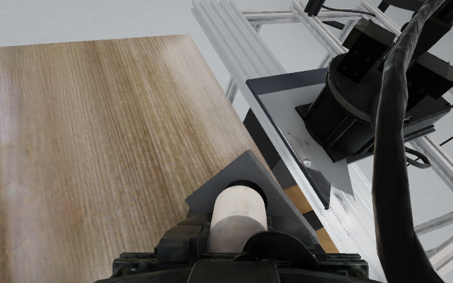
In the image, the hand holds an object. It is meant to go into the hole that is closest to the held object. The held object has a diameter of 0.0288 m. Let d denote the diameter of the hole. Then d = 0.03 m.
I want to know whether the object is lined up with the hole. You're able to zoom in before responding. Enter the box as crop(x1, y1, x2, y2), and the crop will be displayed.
crop(190, 150, 290, 250)
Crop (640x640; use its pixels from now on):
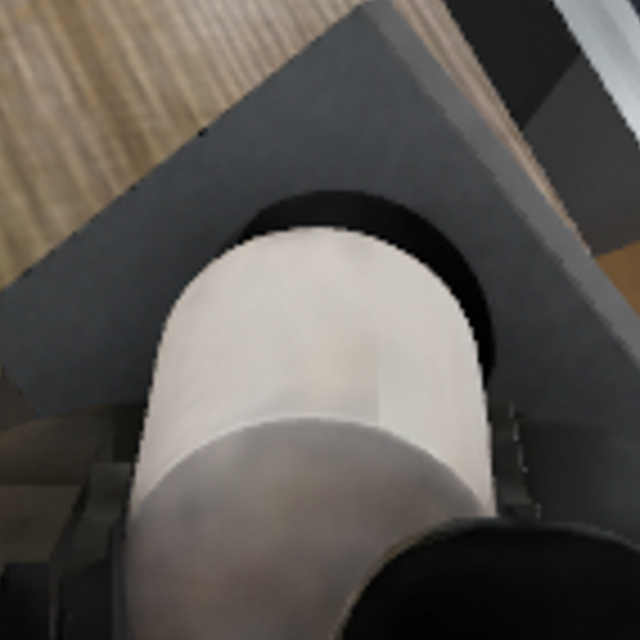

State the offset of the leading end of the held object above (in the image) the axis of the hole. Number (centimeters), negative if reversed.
+0.06

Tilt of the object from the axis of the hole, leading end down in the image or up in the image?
up

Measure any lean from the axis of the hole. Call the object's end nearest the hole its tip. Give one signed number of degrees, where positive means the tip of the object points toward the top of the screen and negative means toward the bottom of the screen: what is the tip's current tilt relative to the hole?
16

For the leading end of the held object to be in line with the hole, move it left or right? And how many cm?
0.01 cm right
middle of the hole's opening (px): [339, 344]
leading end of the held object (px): [317, 372]
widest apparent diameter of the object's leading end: 319 px
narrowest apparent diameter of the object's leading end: 284 px
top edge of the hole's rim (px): [340, 190]
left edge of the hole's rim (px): [190, 336]
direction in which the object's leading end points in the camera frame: [0.06, -0.28, 0.96]
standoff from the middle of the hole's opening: 1.33 cm
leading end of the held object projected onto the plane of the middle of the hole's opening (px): [339, 337]
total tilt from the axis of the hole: 18 deg
